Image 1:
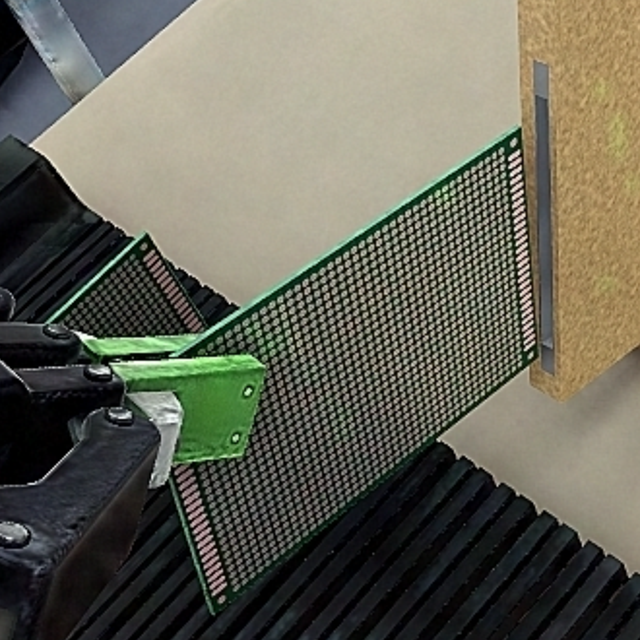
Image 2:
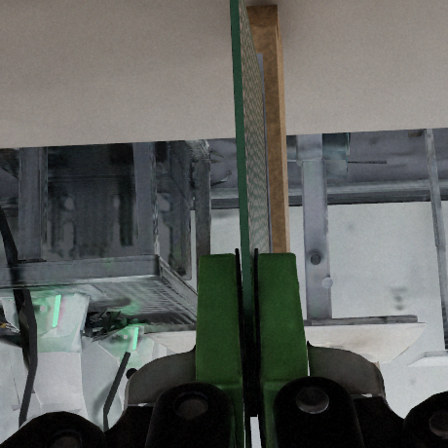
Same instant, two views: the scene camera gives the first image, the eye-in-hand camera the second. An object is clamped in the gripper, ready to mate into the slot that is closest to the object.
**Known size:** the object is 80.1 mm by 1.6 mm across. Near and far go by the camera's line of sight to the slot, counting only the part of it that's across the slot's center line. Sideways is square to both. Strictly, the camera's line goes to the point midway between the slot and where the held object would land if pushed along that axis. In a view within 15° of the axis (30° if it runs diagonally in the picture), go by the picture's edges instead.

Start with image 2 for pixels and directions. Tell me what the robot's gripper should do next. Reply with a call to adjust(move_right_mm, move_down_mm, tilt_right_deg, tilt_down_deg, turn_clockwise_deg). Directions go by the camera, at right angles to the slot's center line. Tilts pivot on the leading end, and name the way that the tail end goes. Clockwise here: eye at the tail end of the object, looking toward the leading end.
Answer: adjust(-0.8, 3.8, 0, 3, 0)
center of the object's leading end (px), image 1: [528, 248]
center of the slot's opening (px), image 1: [544, 229]
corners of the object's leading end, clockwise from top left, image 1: [517, 124], [521, 126], [539, 357], [535, 354]
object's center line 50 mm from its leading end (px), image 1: [397, 344]
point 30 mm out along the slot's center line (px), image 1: [468, 280]
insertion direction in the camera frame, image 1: [0.75, -0.43, 0.51]
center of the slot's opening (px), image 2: [262, 210]
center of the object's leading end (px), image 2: [264, 199]
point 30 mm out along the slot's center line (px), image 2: [258, 216]
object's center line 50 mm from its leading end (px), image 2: [258, 197]
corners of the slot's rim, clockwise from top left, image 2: [249, 85], [262, 84], [275, 333], [262, 333]
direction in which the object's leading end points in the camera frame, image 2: [0.07, -0.02, 1.00]
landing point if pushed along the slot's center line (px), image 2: [265, 198]
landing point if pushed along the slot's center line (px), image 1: [542, 239]
